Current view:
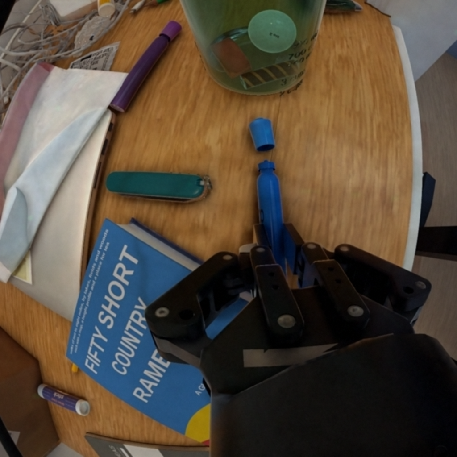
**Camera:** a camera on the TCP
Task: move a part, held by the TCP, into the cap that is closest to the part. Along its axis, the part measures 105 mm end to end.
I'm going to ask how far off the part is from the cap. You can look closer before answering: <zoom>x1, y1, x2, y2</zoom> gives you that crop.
<zoom>220, 120, 320, 220</zoom>
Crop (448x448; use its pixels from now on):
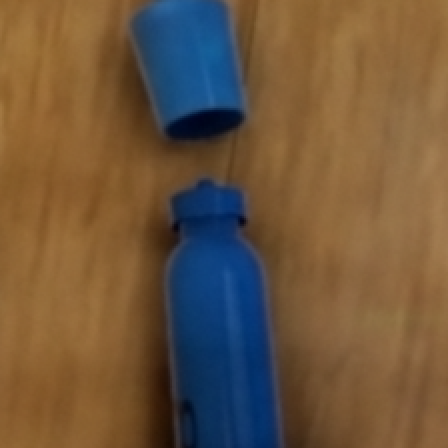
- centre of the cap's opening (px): [204, 125]
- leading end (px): [204, 177]
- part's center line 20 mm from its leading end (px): [216, 291]
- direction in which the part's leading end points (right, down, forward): [-0.07, -1.00, 0.02]
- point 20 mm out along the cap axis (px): [229, 234]
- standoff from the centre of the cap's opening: 10 mm
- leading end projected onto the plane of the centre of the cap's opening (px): [192, 126]
